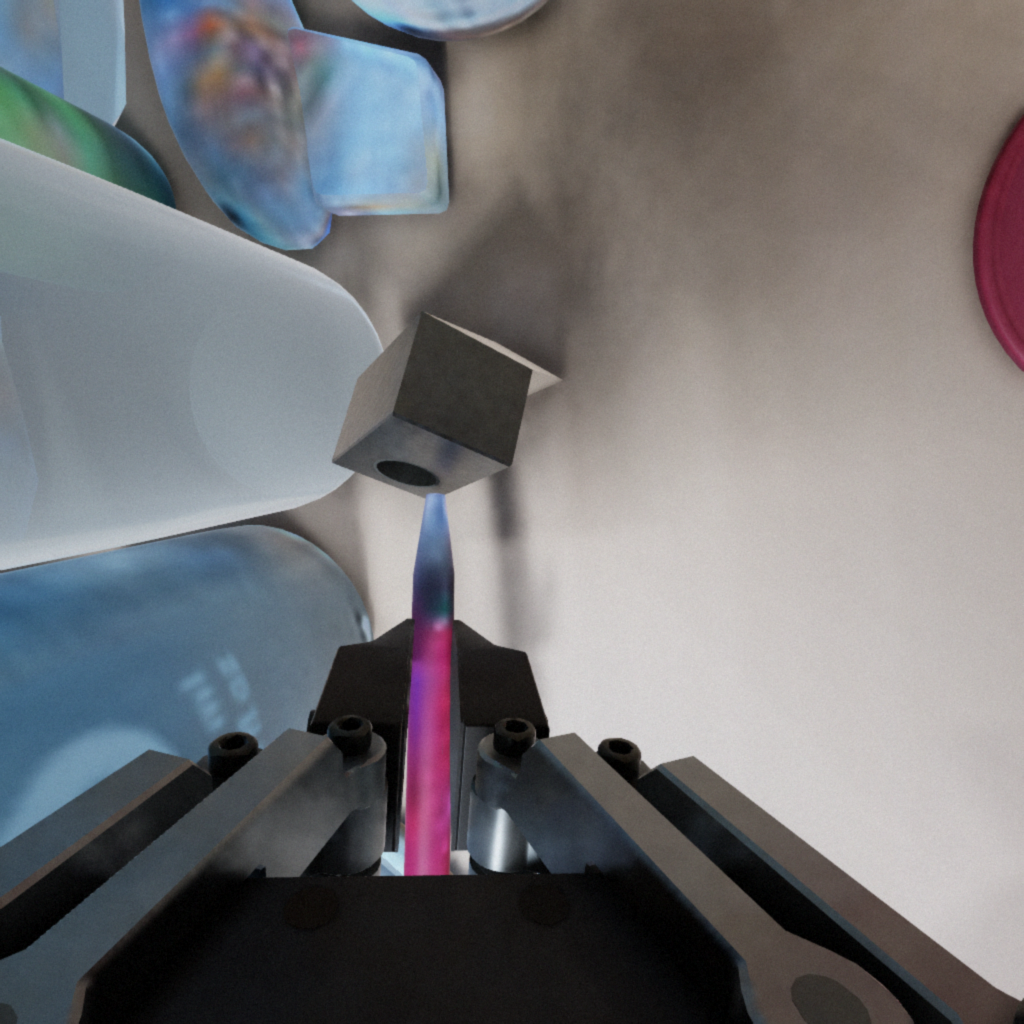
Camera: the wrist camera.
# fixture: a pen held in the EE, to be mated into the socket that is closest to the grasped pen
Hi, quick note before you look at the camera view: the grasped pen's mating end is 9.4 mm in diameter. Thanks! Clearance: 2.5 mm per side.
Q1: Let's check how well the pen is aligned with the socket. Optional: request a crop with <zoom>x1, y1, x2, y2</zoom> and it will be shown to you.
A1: <zoom>320, 450, 520, 650</zoom>
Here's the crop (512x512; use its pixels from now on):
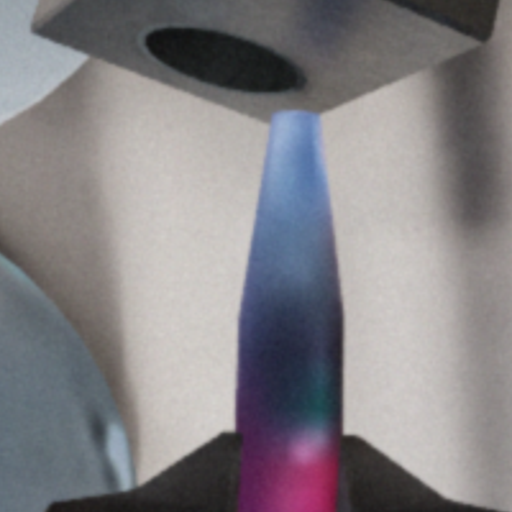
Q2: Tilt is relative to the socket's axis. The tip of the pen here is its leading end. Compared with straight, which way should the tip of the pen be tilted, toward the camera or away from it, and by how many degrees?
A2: Away from the camera, 9°
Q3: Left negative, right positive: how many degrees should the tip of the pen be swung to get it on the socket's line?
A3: 13°
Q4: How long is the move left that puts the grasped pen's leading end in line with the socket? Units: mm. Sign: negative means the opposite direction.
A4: 7.8
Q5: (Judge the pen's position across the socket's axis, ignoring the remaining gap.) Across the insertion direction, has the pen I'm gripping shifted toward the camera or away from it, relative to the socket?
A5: It has shifted toward the camera.
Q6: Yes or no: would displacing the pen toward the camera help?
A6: No
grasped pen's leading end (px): x=296, y=114
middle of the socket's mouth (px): x=221, y=61
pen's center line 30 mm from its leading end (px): x=288, y=448
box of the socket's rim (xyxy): [144, 27, 298, 92]
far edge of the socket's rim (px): x=217, y=86
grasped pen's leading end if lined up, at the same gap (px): x=211, y=99
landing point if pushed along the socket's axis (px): x=306, y=75
